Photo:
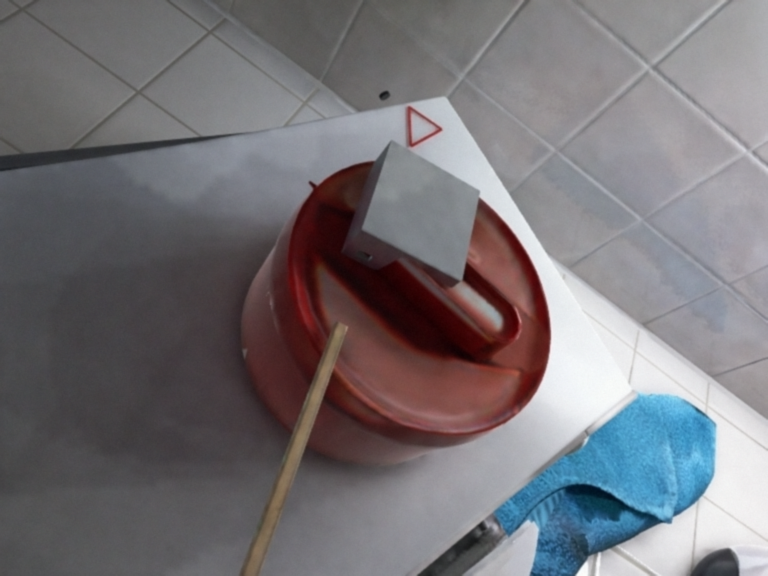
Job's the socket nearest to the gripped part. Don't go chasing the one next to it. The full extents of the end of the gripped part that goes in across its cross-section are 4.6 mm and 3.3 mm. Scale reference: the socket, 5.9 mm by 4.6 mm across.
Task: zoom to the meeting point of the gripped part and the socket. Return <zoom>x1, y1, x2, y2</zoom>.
<zoom>230, 220, 480, 470</zoom>
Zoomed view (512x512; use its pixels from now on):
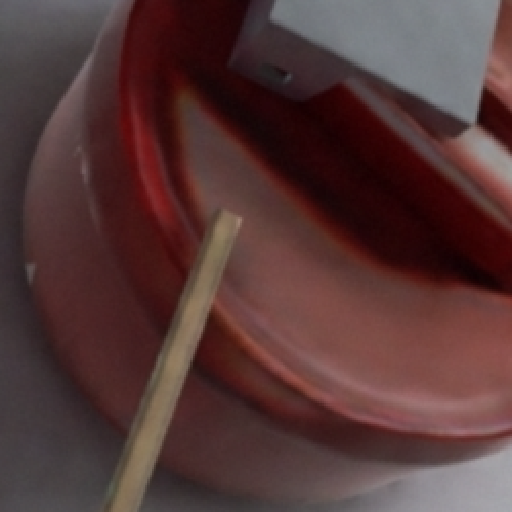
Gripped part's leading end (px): [227, 216]
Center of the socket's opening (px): [273, 73]
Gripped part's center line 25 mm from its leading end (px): [182, 340]
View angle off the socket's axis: 54.4°
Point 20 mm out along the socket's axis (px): [245, 161]
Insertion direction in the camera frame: [0.23, -0.80, 0.55]
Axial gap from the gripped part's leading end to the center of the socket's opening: 32.7 mm
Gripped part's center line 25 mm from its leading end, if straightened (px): [184, 348]
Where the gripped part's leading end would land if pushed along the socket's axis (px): [275, 68]

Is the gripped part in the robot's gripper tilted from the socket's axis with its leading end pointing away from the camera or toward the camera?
Away

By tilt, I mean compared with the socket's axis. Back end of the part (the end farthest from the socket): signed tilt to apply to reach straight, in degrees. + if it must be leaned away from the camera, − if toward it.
5.5°

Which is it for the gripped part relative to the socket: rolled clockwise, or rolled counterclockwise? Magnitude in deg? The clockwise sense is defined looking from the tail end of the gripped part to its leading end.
Hard to tell from this view: probably between 29.0° clockwise and 5.0° counterclockwise. I'd look again from closer, or from another side.

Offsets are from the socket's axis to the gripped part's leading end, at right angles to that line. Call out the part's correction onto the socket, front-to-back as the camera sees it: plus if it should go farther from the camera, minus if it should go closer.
+1.8 mm

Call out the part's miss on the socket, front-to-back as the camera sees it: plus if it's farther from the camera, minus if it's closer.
-1.8 mm

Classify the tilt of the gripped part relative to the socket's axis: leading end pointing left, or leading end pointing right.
Right

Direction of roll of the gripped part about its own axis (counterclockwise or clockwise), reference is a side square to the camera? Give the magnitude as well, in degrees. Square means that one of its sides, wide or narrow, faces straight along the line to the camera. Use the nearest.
Hard to tell from this view: somewhere between 27.0° clockwise and 7.0° counterclockwise. A closer look or another angle would help.
